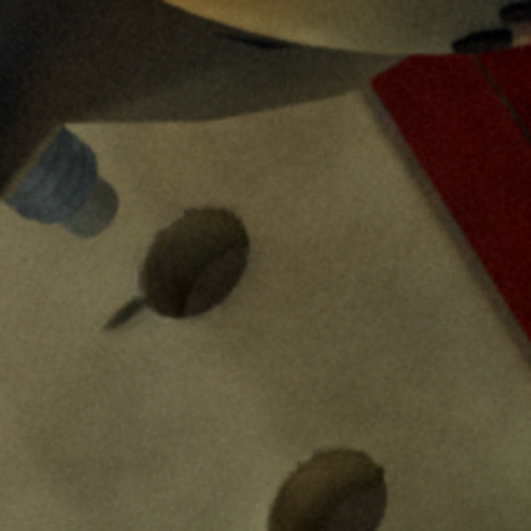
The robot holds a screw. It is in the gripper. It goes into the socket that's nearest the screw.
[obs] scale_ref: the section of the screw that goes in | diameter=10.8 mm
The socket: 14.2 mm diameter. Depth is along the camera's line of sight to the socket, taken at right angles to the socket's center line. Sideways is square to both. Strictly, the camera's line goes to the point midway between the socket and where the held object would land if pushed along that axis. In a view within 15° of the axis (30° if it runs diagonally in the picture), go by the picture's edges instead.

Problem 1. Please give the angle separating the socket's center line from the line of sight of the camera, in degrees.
43°
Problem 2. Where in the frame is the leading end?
(94, 212)
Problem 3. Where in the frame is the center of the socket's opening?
(194, 262)
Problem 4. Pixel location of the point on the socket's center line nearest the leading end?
(137, 210)
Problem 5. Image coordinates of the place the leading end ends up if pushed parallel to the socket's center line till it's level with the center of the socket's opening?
(151, 263)
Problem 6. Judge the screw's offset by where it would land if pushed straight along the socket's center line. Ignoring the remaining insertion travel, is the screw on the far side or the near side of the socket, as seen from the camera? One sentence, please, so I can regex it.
It is on the far side.
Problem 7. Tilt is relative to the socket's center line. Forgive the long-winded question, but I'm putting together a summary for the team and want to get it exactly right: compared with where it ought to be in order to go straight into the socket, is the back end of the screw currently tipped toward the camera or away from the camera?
Away
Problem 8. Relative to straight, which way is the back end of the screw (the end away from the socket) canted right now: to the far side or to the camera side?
Far side
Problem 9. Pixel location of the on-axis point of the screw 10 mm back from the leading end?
(44, 172)
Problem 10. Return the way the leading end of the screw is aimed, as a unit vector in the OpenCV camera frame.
[0.61, 0.44, 0.66]
